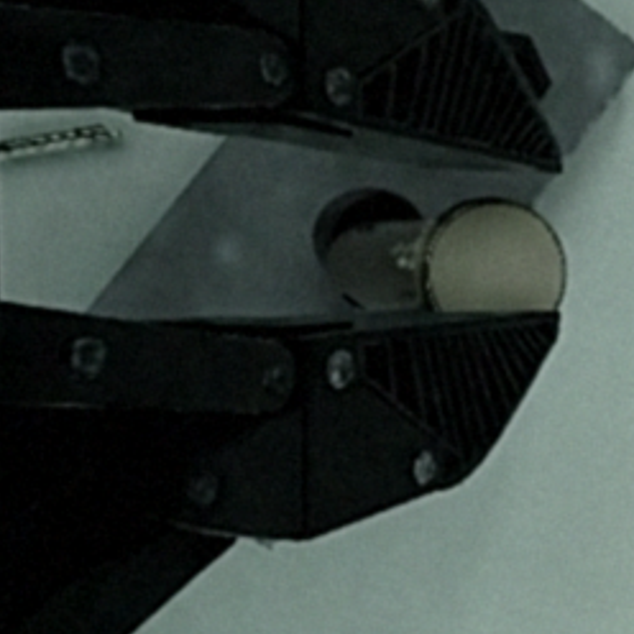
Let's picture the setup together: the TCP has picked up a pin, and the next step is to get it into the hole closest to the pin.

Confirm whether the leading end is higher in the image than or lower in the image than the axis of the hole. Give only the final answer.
Lower

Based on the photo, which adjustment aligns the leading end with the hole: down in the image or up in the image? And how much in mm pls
5.9 mm up

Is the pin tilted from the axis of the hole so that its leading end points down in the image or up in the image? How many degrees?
1° up

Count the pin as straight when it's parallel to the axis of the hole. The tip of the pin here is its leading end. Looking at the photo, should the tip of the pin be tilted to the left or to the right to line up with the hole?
To the right.

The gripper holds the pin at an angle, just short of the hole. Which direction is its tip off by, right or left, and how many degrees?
Left, 25 degrees

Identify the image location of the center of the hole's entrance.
x=371, y=240

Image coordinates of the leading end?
x=374, y=266

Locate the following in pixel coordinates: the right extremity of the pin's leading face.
x=420, y=266

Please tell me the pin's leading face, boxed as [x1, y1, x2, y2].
[325, 222, 420, 310]

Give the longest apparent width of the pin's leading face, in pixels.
94

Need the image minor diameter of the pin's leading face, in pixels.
88

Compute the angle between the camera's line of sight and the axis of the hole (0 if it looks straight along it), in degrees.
7

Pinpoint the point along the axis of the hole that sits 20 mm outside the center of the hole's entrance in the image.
x=358, y=239

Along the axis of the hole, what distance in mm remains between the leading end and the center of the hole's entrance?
Hard to tell when looking along the axis: roughly 0 to 22 mm. A look from the side would help.

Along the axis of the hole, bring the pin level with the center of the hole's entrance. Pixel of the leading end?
x=379, y=266

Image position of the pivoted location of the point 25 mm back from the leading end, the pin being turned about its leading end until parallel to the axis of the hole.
x=357, y=267
